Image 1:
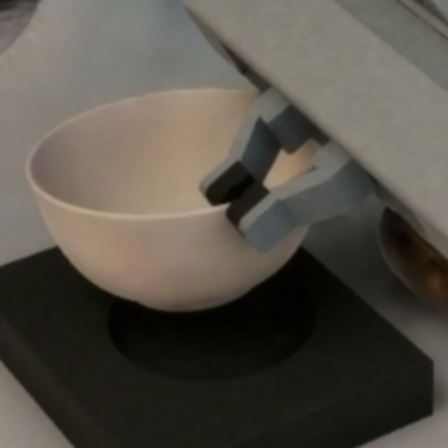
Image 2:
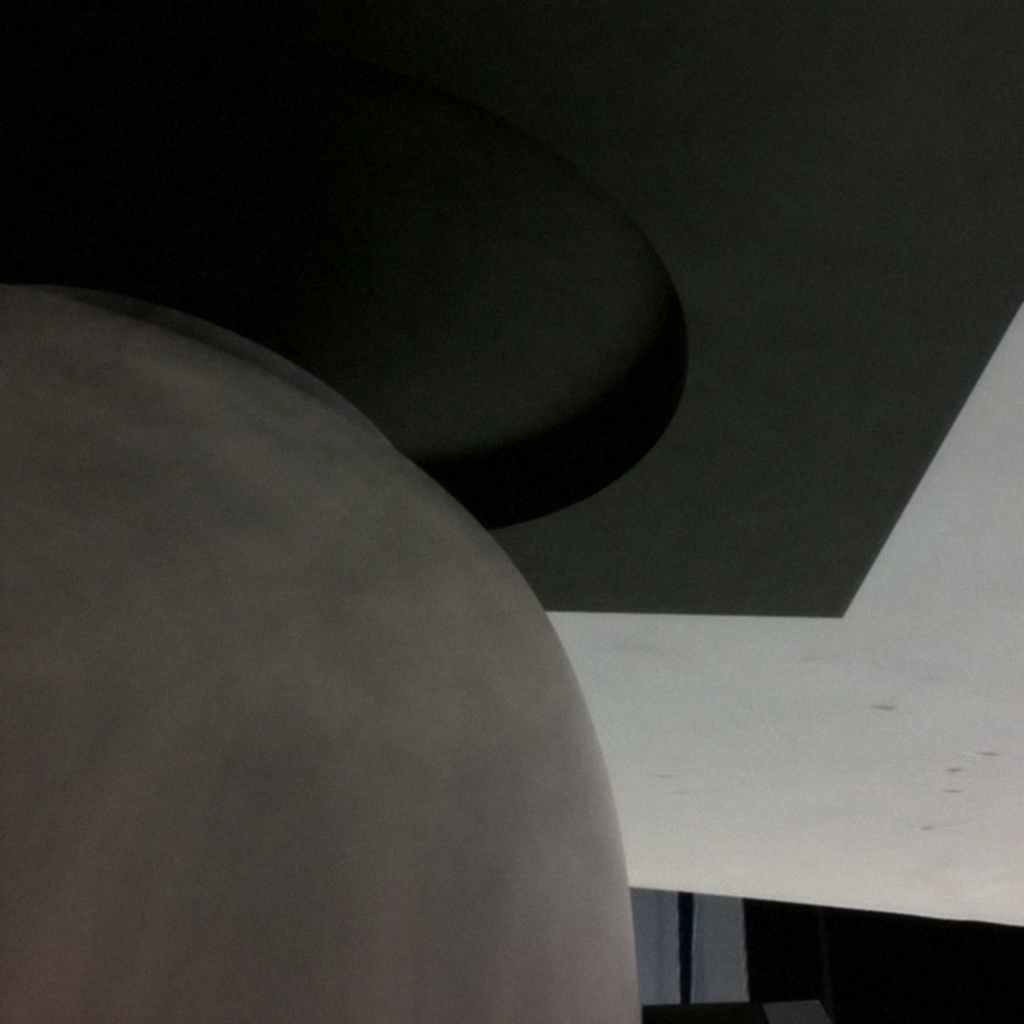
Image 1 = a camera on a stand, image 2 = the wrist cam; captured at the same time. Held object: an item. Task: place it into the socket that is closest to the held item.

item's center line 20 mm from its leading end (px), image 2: (112, 617)
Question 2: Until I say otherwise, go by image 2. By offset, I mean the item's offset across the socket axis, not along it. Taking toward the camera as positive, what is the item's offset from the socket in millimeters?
-5.9 mm
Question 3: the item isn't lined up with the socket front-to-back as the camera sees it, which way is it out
back, away from the camera
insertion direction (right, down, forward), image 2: [0.06, -0.88, 0.47]
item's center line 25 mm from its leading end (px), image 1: (186, 224)
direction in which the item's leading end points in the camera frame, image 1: [0.08, 0.88, 0.46]
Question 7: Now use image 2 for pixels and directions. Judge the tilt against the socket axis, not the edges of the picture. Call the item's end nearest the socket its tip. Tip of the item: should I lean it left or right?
Left.
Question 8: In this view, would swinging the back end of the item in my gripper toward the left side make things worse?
Yes
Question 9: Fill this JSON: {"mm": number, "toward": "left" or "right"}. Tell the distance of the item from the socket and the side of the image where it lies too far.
{"mm": 12.0, "toward": "left"}
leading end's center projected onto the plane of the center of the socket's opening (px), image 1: (194, 300)
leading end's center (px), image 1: (192, 279)
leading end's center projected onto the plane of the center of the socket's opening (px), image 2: (201, 373)
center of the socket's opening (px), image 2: (314, 371)
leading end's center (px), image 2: (181, 452)
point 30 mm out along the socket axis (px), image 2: (267, 616)
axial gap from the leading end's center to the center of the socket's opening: 10.6 mm
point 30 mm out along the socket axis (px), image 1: (207, 254)
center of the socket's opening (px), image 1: (211, 316)
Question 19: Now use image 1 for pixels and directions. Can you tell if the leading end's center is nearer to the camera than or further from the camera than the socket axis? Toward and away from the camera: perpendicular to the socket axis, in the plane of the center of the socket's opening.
further
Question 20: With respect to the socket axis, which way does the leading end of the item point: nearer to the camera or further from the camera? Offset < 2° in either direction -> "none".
nearer
